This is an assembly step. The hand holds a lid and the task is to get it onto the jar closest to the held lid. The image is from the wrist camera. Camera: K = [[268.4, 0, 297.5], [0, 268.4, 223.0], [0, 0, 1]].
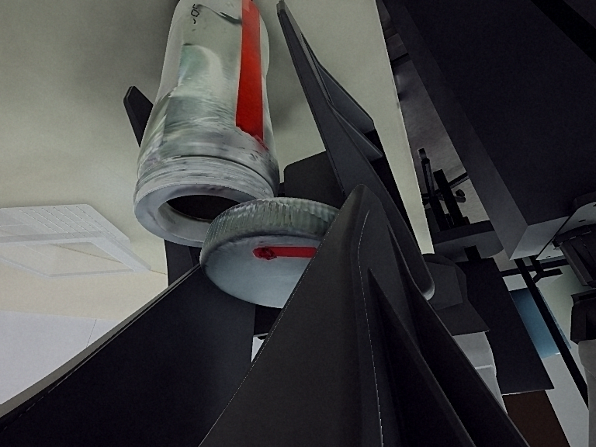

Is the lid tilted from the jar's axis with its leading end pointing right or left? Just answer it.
Right

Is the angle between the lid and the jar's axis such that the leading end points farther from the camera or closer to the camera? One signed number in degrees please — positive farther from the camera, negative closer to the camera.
7.2

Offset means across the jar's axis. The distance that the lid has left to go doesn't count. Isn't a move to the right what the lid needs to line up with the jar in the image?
No

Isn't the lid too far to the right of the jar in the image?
Yes

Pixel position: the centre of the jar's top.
[208, 222]

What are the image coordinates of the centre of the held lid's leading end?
[289, 250]

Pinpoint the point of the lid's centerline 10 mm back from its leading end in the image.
[287, 278]

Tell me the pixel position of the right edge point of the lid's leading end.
[367, 260]

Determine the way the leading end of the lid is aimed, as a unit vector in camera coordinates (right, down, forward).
[0.06, -0.80, 0.60]

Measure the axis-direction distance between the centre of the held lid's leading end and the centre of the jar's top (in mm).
13 mm

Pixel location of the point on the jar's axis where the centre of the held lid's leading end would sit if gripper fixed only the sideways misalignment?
[206, 257]

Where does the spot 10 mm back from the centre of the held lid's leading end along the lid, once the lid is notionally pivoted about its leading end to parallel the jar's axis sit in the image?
[292, 280]

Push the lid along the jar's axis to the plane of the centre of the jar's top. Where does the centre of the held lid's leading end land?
[287, 216]
